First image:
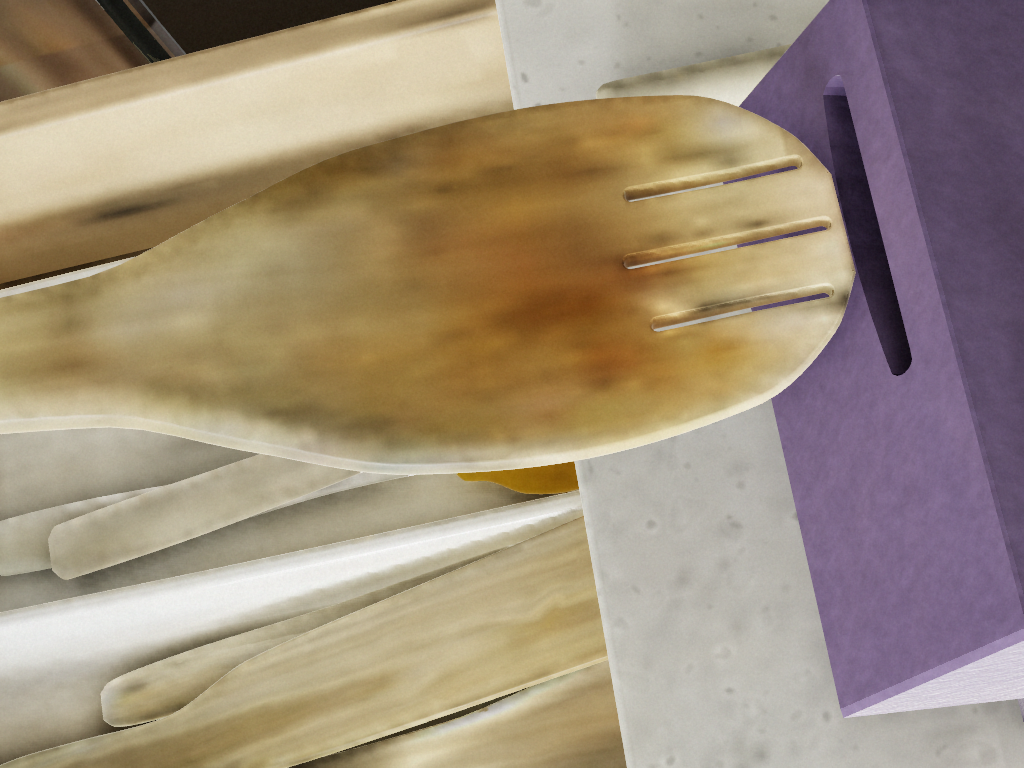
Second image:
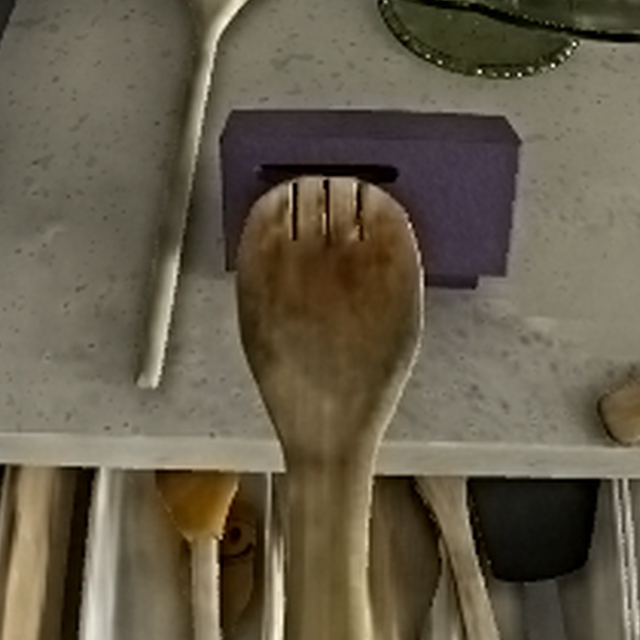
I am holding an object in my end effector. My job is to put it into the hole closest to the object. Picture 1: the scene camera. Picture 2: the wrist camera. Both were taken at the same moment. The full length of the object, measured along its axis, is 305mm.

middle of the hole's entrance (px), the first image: (862, 225)
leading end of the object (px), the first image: (843, 224)
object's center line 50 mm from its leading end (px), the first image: (500, 282)
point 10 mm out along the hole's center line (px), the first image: (801, 225)
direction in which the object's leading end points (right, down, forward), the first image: [0.99, -0.17, 0.01]
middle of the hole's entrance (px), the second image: (326, 175)
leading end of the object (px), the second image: (326, 178)
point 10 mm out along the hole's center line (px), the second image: (326, 186)
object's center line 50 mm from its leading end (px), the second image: (324, 292)
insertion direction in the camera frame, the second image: [-0.01, -0.60, 0.80]
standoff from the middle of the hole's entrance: 3.2 mm
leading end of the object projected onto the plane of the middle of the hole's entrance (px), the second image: (326, 175)
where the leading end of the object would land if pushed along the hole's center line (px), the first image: (862, 224)
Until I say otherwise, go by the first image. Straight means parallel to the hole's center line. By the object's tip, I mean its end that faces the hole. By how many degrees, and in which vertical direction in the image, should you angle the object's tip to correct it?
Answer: 10° down
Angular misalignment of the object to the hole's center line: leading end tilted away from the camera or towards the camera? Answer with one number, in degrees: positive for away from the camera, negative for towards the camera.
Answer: -19
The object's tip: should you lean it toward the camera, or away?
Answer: away
